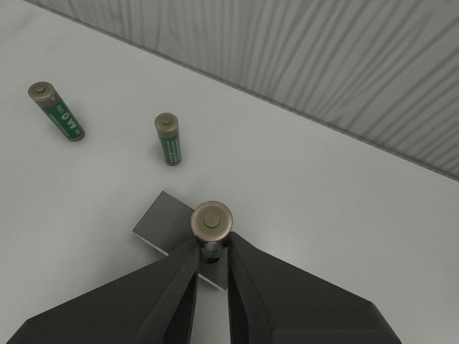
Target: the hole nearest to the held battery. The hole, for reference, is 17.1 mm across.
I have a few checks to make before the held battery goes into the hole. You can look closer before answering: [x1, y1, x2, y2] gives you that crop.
[160, 190, 260, 290]
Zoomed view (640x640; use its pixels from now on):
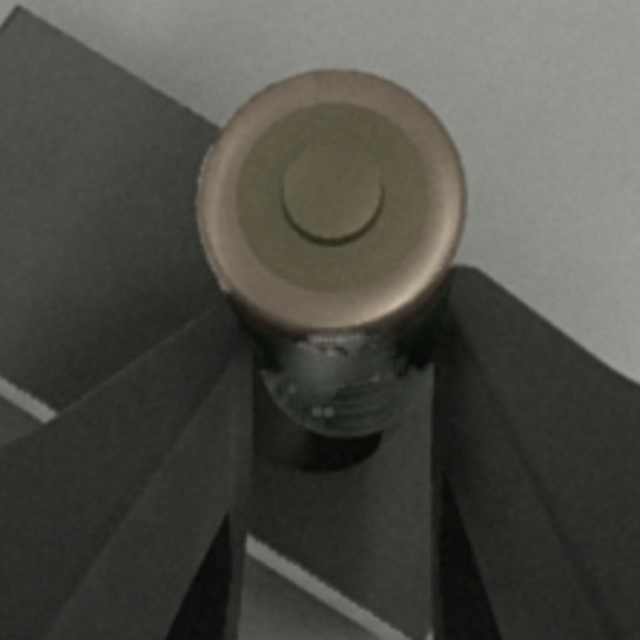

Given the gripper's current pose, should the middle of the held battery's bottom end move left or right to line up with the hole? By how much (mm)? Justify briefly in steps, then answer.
Leading end at (347, 345), hole at (318, 367)
Gap along the axis ≈ 12.0 mm
Pushed straight in, it lands at (338, 366)
Its miss has a component of 20.4 px right
Scale that way ≈ 11.61 px/mm
Offset = 20.4 / 11.61 = 1.8 mm
Final answer: Left, 1.8 mm

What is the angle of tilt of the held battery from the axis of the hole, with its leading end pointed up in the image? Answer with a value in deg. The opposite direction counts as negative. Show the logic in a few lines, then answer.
Leading end at (347, 345)
50 mm back along its center line: (332, 190)
If it were straight, that would be at (411, 197)
The difference has a component of 6.0 px up in the image
At about 19.31 px/mm, that's 6.0 / 19.31 = 0.3 mm
Its rear end leans asin(0.3 / 50) = 0° that way
Final answer: 0

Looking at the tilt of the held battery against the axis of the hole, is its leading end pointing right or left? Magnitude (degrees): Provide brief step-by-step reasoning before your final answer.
Leading end at (347, 345)
50 mm back along its center line: (332, 190)
If it were straight, that would be at (411, 197)
The difference has a component of 79.2 px left
At about 19.46 px/mm, that's 79.2 / 19.46 = 4.1 mm
Its rear end leans asin(4.1 / 50) = 5° that way, so its leading end points right
Final answer: Right, 5°

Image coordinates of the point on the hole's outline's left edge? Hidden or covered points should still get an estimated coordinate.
(218, 366)

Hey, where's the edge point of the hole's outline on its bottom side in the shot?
(315, 473)

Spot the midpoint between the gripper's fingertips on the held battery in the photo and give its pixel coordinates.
(343, 368)

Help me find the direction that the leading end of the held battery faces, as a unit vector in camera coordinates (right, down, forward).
[-0.04, 0.42, 0.91]
